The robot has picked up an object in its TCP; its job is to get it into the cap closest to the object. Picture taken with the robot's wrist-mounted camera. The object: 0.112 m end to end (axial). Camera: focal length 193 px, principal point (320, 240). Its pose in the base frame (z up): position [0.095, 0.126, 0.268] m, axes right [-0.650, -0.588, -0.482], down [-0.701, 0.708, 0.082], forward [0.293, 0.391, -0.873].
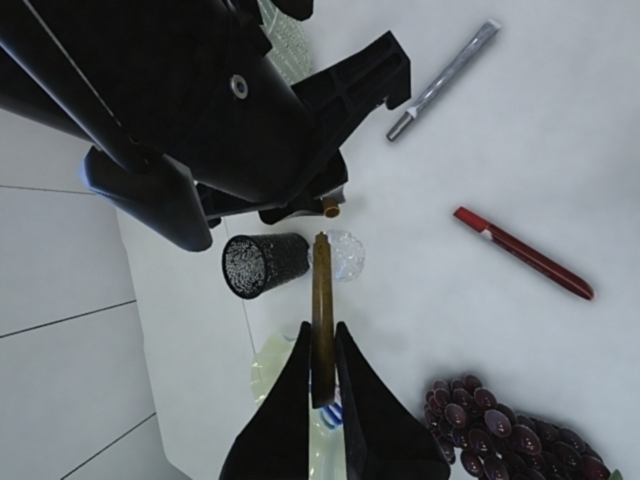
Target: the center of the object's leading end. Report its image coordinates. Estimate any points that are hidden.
(321, 231)
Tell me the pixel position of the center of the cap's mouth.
(332, 212)
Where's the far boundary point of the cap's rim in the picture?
(332, 217)
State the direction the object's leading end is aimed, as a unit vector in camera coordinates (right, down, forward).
[-0.01, -0.86, 0.51]
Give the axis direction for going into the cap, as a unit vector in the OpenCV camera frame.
[-0.14, -0.81, 0.57]
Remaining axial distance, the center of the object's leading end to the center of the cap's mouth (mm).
17.1 mm
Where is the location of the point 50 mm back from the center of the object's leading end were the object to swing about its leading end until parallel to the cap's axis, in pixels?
(332, 289)
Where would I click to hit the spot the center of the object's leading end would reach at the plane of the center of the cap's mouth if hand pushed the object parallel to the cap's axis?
(318, 216)
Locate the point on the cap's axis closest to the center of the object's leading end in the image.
(335, 228)
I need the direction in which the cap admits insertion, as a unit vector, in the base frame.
[0.82, -0.27, -0.50]
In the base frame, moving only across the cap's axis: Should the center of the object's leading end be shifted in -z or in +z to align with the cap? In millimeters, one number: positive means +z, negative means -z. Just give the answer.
-4.9
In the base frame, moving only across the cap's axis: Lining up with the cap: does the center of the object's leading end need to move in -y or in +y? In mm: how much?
-y, 9.2 mm
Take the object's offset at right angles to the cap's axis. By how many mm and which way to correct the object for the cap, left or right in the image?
12.0 mm right
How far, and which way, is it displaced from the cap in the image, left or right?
12.0 mm left
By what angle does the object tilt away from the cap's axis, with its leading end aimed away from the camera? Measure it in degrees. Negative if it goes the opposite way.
-3
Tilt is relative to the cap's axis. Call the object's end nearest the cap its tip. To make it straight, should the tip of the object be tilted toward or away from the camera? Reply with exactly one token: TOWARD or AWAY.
AWAY
